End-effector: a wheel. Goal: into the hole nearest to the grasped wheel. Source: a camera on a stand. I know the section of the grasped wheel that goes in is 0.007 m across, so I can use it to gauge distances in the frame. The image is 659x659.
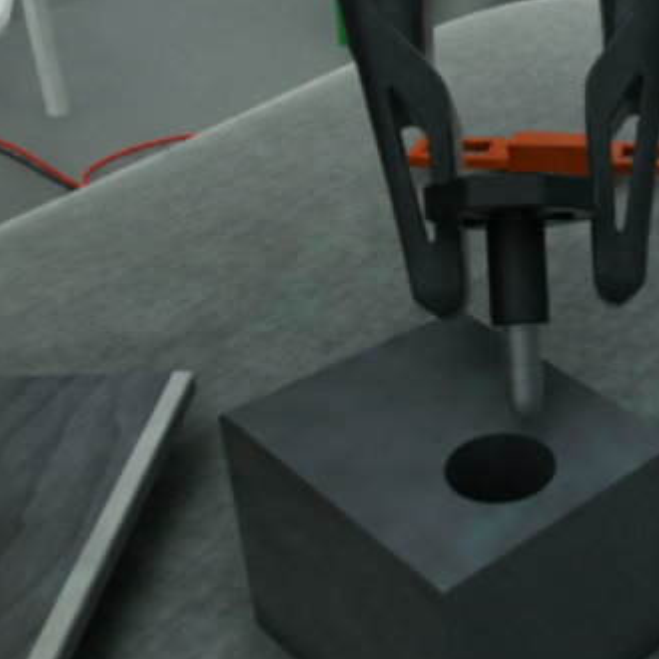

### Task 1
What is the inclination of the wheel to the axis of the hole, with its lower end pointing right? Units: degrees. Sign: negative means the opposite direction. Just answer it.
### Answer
1
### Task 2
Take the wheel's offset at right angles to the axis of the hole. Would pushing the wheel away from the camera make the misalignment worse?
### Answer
Yes
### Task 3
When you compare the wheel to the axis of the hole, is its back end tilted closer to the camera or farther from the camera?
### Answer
farther
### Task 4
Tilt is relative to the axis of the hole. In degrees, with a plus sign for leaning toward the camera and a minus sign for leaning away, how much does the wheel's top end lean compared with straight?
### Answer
-35°
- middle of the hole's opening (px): [500, 467]
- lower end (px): [525, 417]
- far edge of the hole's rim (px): [500, 433]
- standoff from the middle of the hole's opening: 3 mm
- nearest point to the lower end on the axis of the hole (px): [499, 444]
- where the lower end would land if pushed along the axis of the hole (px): [525, 439]
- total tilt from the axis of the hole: 35 degrees
